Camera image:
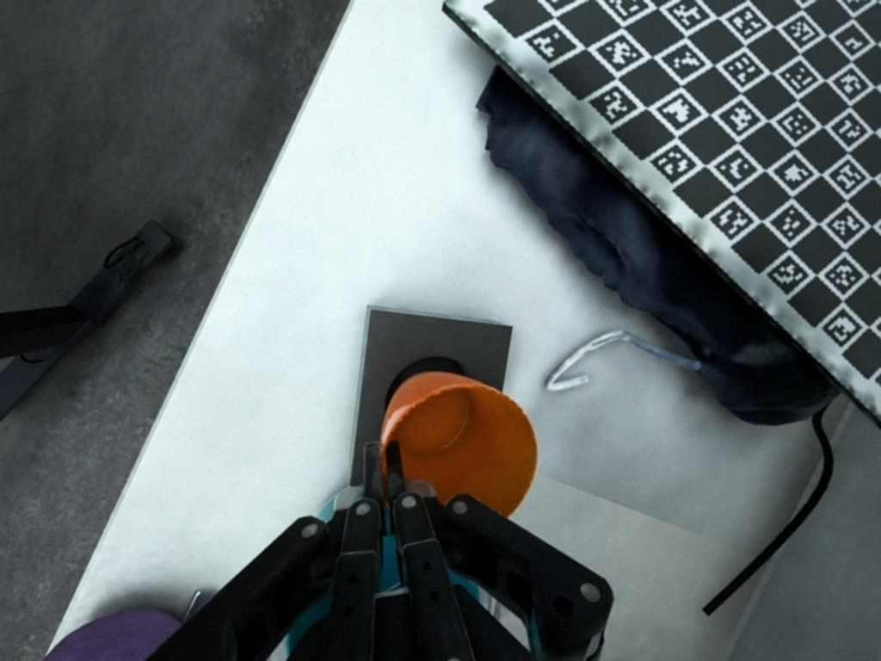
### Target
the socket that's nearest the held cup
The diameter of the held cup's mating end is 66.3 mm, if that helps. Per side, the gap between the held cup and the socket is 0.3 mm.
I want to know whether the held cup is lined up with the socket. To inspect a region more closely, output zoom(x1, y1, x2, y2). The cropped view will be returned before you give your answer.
zoom(340, 330, 540, 530)
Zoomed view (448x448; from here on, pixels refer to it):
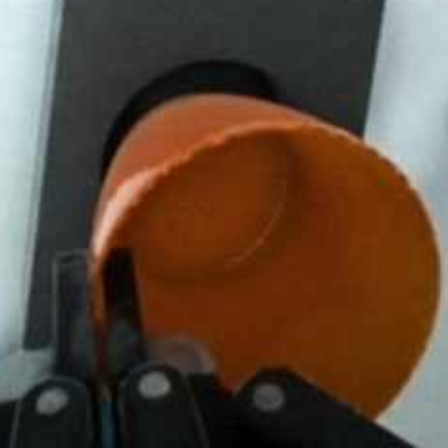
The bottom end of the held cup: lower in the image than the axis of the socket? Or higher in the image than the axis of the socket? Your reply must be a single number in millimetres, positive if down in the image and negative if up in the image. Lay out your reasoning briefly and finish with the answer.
Leading end at [197, 177], socket at [212, 168]
Gap along the axis ≈ 1.4 mm
Pushed straight in, it lands at [196, 175]
Its miss has a component of 5.7 px down in the image
Scale that way ≈ 3.2 px/mm
Offset = 5.7 / 3.2 = 1.8 mm
Answer: 1.8
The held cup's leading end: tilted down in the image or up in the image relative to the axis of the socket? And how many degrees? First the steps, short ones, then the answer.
Leading end at [197, 177]
50 mm back along its center line: [240, 246]
If it were straight, that would be at [241, 246]
The difference has a component of 0.1 px up in the image
At about 3.93 px/mm, that's 0.1 / 3.93 = 0.0 mm
Its tail end leans asin(0.0 / 50) = 0° that way
Answer: 0°
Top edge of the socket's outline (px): [211, 59]
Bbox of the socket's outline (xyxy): [100, 60, 316, 274]
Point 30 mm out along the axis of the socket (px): [237, 205]
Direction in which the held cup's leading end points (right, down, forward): [-0.24, -0.14, 0.96]
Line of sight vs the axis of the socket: 23°
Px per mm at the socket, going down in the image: 3.2
